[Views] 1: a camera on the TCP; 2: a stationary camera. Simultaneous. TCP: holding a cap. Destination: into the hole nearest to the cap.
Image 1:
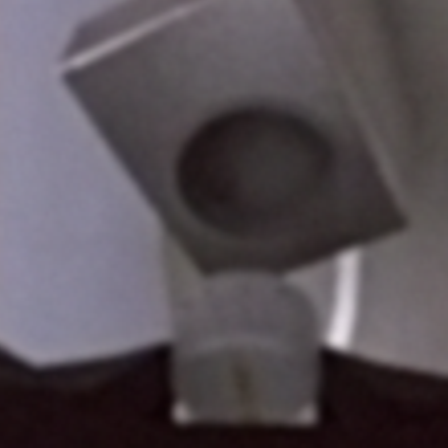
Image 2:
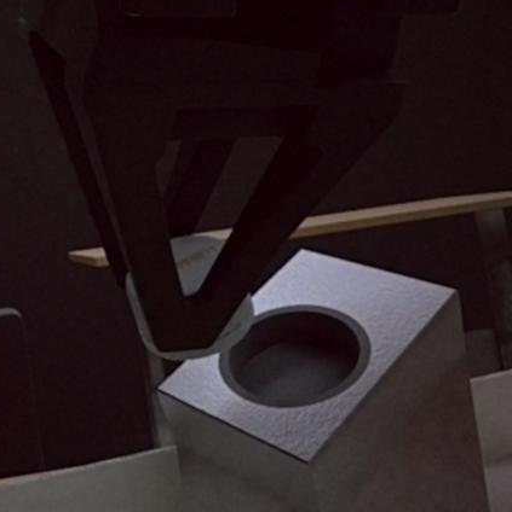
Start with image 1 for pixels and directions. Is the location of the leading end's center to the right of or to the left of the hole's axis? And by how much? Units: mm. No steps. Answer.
Left, 2.4 mm

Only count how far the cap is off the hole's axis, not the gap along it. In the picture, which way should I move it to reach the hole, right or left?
right

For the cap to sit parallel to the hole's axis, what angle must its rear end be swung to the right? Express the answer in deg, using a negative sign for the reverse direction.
1

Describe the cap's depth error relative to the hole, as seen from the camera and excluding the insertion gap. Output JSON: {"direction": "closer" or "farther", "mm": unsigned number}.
{"direction": "farther", "mm": 22.8}

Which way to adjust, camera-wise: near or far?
Near.

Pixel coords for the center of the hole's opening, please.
(257, 177)

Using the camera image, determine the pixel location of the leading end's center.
(247, 321)

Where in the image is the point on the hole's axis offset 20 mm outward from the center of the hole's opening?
(258, 235)

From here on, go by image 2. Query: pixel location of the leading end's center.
(197, 321)

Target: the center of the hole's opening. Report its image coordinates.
(292, 352)

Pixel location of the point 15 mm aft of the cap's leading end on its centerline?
(182, 278)

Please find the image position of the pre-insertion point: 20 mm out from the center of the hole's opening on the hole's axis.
(278, 298)

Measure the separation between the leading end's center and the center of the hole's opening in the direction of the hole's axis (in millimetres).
22.4 mm

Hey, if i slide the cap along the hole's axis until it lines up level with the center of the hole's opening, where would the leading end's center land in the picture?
(216, 380)

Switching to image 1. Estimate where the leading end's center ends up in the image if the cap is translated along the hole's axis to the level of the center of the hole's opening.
(247, 253)

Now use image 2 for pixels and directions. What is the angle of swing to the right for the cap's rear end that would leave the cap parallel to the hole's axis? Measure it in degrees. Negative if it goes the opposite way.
1
